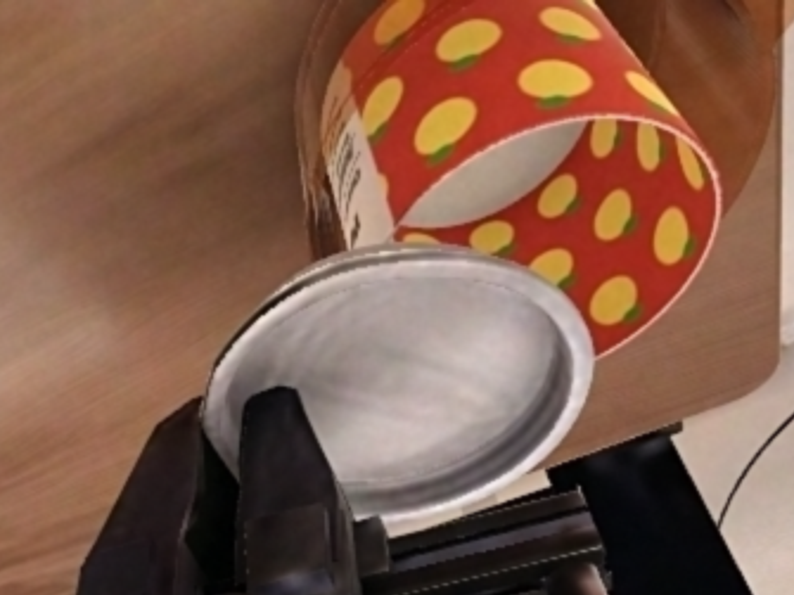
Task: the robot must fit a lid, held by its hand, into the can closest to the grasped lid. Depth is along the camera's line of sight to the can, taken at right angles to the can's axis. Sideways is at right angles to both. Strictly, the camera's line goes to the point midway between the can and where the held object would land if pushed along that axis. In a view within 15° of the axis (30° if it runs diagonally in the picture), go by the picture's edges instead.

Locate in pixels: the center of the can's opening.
(537, 277)

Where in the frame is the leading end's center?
(386, 377)

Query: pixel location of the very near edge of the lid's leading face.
(325, 256)

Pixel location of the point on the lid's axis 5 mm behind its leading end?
(391, 398)

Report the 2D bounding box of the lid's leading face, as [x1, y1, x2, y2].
[221, 240, 553, 477]

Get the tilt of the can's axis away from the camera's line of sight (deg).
47.7

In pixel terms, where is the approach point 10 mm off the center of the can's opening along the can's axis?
(555, 316)

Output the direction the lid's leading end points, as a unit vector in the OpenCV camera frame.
[-0.08, -0.78, 0.62]

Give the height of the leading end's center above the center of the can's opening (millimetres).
10.9

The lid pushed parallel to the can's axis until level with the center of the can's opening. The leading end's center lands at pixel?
(374, 334)

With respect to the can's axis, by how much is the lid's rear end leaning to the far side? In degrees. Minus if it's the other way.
-3.2

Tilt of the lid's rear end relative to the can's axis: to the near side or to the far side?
Near side

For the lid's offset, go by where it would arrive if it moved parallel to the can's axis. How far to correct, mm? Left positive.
-30.1 mm

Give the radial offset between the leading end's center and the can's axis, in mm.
30.1
